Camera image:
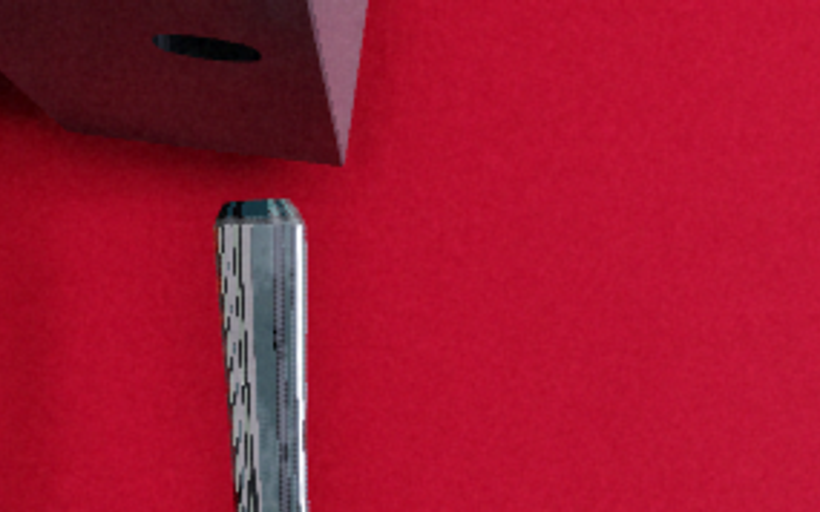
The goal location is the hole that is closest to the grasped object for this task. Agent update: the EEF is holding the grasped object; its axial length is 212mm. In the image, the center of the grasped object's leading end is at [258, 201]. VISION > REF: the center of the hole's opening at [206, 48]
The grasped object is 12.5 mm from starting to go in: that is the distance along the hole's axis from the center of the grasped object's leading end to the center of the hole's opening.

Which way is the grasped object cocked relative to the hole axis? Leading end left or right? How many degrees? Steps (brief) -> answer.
Leading end at [258, 201]
20 mm back along its center line: [264, 392]
If it were straight, that would be at [236, 391]
The difference has a component of 27.9 px right
At about 8.28 px/mm, that's 27.9 / 8.28 = 3.4 mm
Its tail end leans asin(3.4 / 20) = 10° that way, so its leading end points left
Answer: Left, 10 degrees
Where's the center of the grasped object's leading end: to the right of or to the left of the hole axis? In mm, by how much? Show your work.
Leading end at [258, 201], hole at [206, 48]
Gap along the axis ≈ 12.5 mm
Pushed straight in, it lands at [273, 68]
Its miss has a component of 68.8 px right
Scale that way ≈ 9.66 px/mm
Offset = 68.8 / 9.66 = 7.1 mm
Answer: Right, 7.1 mm
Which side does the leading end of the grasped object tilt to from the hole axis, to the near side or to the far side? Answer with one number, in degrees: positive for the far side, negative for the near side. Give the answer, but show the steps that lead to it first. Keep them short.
If it were straight, the grasped object would be seen about 78° from end-on
It's seen about 81° from end-on
Its tail end leans 81 - 78 = 3° to the far side, so its leading end points to the near side
Answer: -3
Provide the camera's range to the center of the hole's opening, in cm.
10.5 cm
